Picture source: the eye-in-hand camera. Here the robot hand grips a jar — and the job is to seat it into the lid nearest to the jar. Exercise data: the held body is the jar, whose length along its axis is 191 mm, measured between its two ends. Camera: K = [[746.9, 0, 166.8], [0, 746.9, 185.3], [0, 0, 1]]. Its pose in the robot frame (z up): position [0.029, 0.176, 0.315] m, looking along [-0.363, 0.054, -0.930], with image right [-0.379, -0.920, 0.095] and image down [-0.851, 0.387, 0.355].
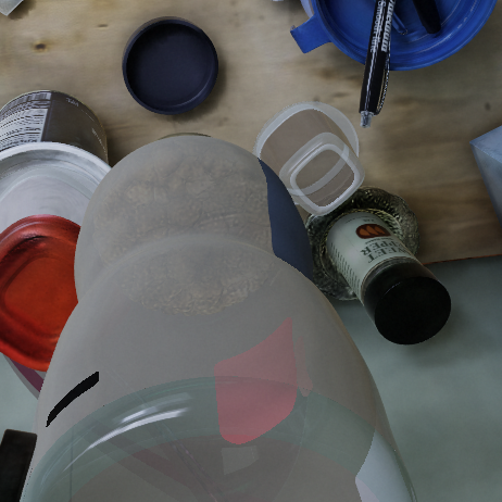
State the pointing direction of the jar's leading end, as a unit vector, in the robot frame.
[-0.01, -0.09, -1.00]
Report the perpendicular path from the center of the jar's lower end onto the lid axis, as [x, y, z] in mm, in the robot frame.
[7.8, -17.1, 0.0]
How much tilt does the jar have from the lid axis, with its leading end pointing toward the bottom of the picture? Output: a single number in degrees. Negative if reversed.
-1
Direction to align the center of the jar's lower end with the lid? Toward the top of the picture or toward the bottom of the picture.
up
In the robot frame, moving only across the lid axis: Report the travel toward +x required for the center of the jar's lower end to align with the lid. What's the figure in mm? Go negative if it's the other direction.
7.8
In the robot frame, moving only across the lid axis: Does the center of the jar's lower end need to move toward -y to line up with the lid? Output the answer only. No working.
yes
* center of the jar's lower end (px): (186, 195)
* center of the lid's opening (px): (170, 68)
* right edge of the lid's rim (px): (215, 67)
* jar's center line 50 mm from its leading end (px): (190, 248)
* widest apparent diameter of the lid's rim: 90 px
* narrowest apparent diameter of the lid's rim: 87 px
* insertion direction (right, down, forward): [-0.09, -0.36, 0.93]
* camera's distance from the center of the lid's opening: 50.4 cm
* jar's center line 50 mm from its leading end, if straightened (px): (202, 245)
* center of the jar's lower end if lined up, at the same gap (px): (216, 164)
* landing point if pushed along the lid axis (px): (151, 88)
